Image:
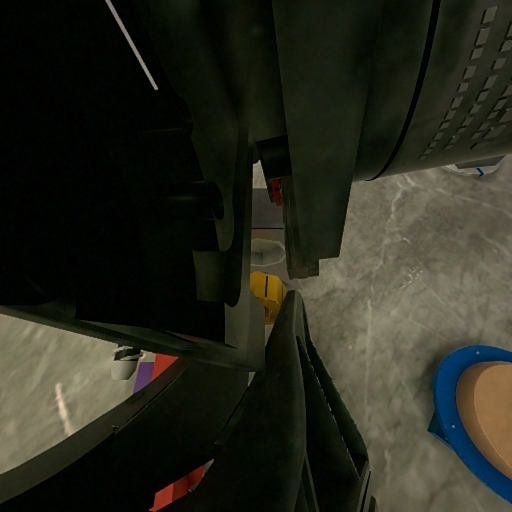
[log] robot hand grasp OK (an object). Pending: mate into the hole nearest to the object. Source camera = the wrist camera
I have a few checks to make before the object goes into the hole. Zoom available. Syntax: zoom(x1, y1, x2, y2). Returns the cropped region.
zoom(210, 220, 310, 320)
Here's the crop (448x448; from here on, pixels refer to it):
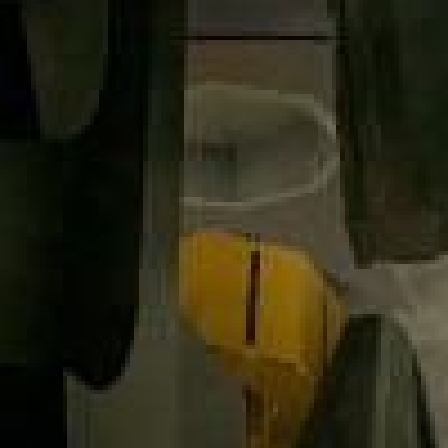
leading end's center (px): (224, 302)
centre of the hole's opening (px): (225, 152)
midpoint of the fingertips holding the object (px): (220, 338)
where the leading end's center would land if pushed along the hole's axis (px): (224, 152)
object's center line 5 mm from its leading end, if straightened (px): (224, 337)

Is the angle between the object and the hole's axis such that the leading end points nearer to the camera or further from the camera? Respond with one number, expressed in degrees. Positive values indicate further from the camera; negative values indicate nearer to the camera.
15

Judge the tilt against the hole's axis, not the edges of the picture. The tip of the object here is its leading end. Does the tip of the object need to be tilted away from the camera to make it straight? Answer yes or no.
no

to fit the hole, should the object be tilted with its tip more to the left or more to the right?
left

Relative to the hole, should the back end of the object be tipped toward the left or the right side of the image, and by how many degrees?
Toward the right side, 5 degrees
